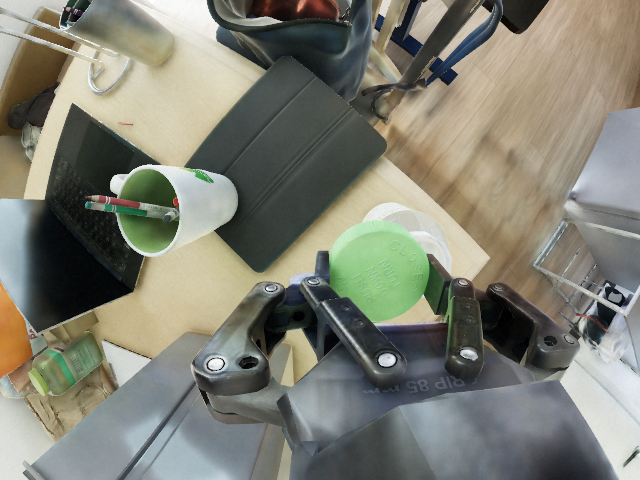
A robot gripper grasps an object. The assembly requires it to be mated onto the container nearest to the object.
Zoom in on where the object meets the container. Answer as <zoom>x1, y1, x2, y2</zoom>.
<zoom>250, 120, 560, 430</zoom>
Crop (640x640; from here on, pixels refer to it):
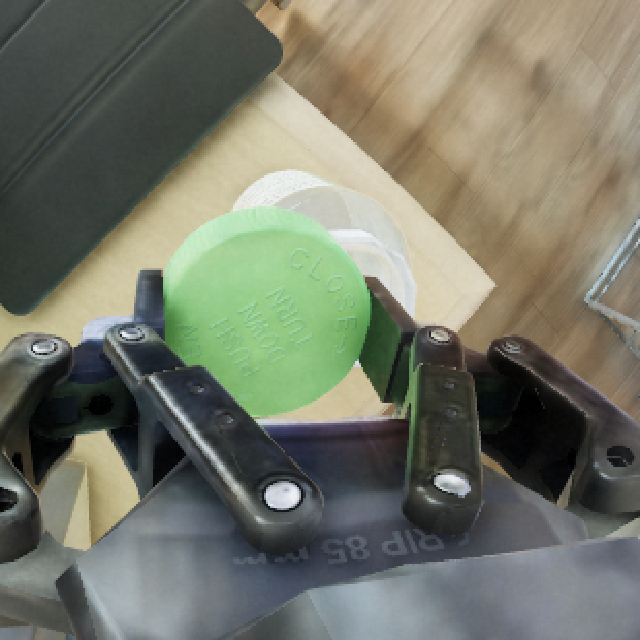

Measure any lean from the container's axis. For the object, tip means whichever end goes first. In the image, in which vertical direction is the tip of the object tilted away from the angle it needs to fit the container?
Up

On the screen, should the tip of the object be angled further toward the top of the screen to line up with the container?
No

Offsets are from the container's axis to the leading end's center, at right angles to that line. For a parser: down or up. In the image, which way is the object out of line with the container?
up

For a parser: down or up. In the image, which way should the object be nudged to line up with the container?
down

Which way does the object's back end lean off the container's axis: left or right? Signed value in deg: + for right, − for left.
3.5

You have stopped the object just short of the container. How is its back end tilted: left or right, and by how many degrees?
Right, 3.5°

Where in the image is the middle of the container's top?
(352, 305)

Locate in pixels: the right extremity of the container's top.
(416, 304)

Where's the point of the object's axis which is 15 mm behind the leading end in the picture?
(266, 325)

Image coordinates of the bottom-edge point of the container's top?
(345, 370)

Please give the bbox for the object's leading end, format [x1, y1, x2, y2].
[159, 206, 352, 383]

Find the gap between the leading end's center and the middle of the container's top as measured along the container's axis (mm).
37.9 mm

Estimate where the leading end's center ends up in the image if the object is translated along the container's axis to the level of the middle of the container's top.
(247, 270)
